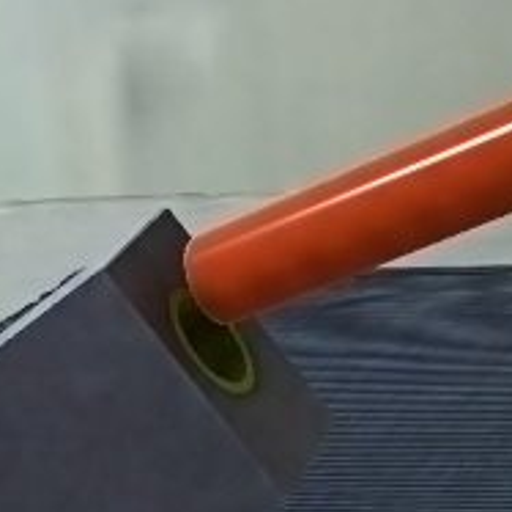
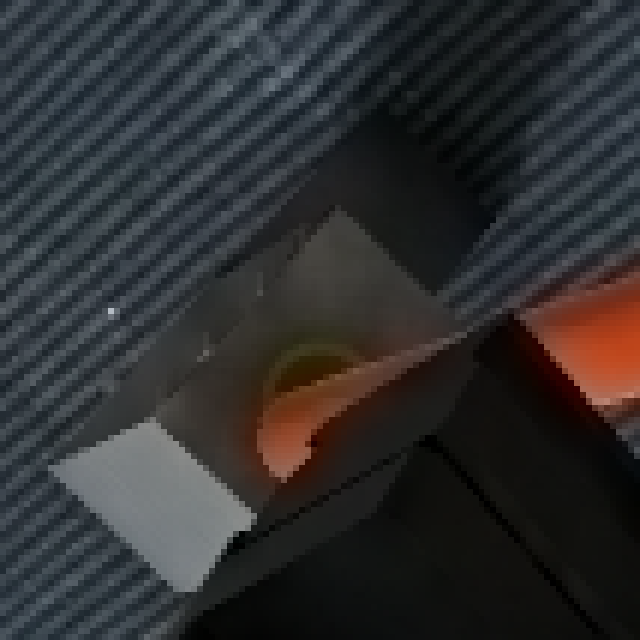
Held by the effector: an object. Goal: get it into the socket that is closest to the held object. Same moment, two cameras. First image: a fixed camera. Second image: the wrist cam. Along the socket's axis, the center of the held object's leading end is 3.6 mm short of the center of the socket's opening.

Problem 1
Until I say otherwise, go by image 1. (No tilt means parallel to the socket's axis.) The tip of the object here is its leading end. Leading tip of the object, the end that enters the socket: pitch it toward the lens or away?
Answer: Toward the lens

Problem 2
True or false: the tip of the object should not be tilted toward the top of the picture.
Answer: True

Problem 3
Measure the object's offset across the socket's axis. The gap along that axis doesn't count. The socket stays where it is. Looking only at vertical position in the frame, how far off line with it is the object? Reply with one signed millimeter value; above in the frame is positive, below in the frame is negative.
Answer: +4.2 mm

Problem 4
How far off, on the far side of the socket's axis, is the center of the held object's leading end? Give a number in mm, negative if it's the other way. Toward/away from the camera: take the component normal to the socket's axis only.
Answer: -0.6

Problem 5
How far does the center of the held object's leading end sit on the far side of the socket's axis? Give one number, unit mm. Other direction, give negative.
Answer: -0.6
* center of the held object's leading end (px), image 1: (212, 280)
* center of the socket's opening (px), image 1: (212, 339)
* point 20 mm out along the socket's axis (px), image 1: (385, 214)
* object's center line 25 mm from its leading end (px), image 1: (457, 179)
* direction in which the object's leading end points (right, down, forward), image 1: [-0.81, 0.31, 0.50]
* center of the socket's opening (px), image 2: (321, 404)
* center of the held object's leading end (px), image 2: (301, 439)
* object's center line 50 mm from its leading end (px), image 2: (588, 350)
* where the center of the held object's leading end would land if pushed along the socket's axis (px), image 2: (292, 442)
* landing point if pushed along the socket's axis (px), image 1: (181, 302)

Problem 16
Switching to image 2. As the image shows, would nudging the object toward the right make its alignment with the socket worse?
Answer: No
